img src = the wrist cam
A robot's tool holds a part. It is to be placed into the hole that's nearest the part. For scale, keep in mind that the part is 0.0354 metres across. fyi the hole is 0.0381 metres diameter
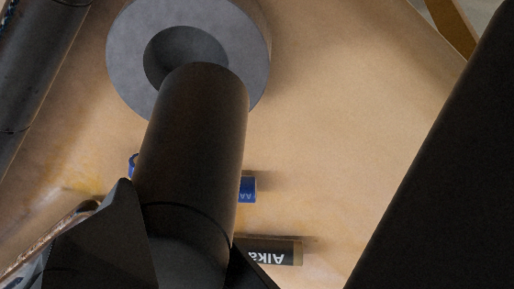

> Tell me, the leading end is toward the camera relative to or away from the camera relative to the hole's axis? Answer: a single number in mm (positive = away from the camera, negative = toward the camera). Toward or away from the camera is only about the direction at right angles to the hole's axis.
-4.8
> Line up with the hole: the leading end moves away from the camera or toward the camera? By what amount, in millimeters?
away, 4.8 mm
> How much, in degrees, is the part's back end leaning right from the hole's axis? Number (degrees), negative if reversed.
1
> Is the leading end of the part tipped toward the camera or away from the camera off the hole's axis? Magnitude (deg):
toward, 1 degree
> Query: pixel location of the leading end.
[203, 100]
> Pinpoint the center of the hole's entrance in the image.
[185, 65]
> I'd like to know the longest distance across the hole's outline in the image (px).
87 px
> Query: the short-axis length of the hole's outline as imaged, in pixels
75 px
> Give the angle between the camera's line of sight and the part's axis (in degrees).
34 degrees
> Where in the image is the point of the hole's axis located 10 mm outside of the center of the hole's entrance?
[181, 76]
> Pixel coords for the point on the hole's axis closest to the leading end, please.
[172, 102]
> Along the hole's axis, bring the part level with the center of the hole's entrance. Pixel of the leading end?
[213, 63]
